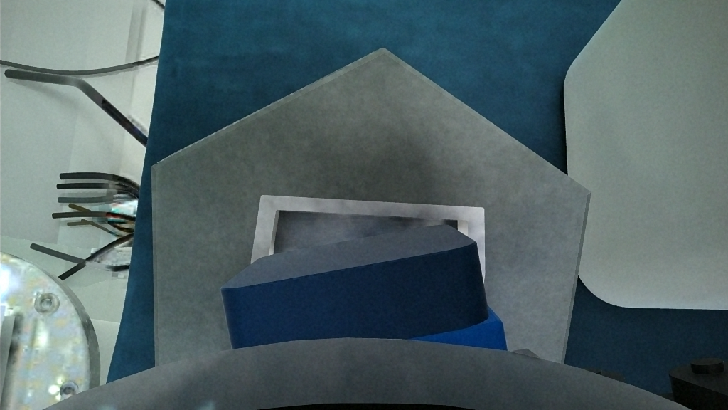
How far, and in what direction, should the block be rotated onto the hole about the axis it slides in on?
14 degrees clockwise

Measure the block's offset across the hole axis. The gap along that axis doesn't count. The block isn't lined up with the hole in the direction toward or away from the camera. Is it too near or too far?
Too far

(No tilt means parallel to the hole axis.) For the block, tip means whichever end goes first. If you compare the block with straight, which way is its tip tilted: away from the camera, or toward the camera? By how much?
Away from the camera, 11 degrees

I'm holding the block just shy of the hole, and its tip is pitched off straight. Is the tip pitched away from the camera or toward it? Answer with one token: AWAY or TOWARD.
AWAY

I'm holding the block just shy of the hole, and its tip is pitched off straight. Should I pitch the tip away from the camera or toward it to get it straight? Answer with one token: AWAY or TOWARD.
TOWARD
